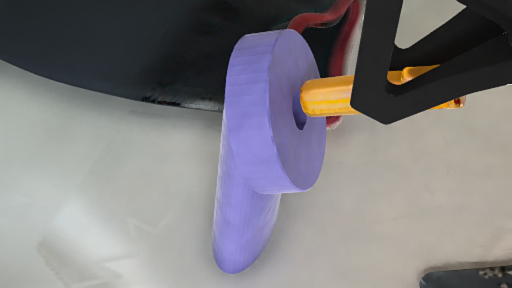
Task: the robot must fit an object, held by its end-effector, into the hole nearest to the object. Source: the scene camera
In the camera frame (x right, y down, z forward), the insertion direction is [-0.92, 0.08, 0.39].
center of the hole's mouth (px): (299, 110)
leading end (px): (303, 99)
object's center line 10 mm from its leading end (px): (331, 96)
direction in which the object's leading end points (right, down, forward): [-0.92, 0.07, 0.38]
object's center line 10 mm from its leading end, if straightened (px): (331, 96)
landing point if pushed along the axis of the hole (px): (301, 99)
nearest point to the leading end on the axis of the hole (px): (301, 109)
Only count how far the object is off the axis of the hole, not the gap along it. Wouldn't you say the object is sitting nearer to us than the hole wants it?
No
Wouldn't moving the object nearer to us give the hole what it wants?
Yes
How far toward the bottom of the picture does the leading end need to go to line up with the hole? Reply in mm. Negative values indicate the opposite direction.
3.5
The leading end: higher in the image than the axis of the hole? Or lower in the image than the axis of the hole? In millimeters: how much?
higher, 3.5 mm
